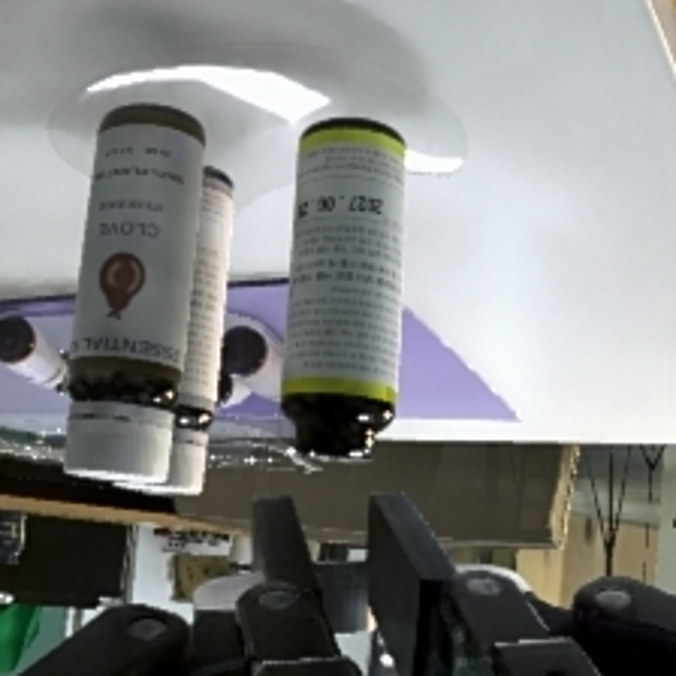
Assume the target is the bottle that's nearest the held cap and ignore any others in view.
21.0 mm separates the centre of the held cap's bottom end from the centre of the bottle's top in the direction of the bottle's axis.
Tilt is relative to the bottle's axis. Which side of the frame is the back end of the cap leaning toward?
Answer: Right
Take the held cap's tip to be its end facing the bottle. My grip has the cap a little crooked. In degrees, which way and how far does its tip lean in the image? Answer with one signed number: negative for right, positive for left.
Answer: 7°
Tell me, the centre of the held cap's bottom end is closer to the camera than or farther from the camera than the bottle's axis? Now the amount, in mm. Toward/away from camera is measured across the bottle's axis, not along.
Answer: Can't tell exactly from this view: somewhere between 13.0 mm closer and 12.0 mm farther. I'd look again from closer, or from another side.
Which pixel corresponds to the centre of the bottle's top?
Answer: (333, 457)
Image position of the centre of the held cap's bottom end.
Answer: (322, 561)
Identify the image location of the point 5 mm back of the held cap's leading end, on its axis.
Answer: (322, 587)
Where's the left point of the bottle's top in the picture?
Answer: (293, 454)
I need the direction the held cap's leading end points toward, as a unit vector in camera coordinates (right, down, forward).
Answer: [-0.02, -0.99, 0.10]
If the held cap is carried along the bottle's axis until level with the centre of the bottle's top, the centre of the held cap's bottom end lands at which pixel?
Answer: (331, 456)
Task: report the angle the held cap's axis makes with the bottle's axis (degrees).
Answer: 7
